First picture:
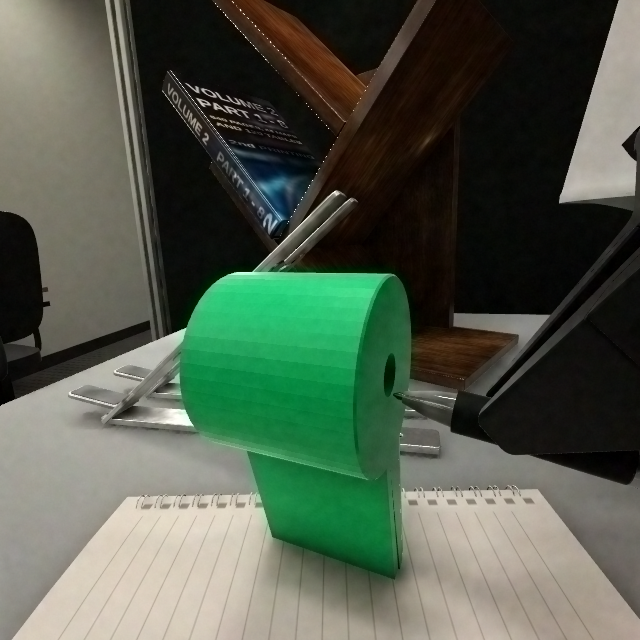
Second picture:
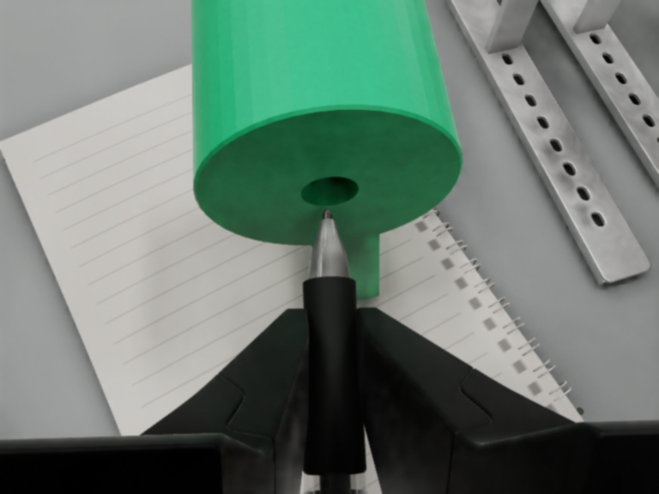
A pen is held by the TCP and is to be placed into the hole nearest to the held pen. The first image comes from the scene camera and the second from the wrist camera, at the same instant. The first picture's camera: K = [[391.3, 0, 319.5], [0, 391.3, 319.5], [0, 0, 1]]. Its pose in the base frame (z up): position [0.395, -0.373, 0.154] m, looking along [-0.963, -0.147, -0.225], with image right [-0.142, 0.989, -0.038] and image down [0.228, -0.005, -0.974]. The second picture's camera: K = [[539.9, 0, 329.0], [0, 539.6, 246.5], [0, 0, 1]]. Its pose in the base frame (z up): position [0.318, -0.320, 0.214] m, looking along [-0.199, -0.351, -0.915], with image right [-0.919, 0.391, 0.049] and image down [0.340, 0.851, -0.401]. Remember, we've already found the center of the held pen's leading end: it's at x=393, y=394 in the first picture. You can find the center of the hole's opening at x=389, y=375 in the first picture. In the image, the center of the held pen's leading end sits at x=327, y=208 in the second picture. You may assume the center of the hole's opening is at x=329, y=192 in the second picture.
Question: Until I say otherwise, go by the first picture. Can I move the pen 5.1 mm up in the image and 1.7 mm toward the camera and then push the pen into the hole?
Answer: No. Tilt the pen's back end 6.5° up in the image, pivoting on its leading end. Then make that move, and slide it straight in.
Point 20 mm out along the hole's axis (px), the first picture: x=466, y=384
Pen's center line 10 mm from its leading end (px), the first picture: x=429, y=403
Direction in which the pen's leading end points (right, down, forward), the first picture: [-0.87, -0.17, 0.46]
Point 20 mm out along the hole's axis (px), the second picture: x=341, y=281
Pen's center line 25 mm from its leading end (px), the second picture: x=330, y=322
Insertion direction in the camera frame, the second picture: [-0.11, -0.91, 0.39]
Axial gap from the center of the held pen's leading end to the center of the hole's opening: 1.1 mm
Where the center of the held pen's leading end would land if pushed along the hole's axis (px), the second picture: x=326, y=204
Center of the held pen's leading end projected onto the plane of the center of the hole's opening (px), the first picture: x=389, y=393
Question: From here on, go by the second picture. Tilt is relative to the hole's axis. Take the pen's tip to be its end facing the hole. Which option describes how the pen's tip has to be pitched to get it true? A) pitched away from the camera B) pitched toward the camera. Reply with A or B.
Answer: A
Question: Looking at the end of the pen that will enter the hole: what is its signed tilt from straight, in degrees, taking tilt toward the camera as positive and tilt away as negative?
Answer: 4.7°
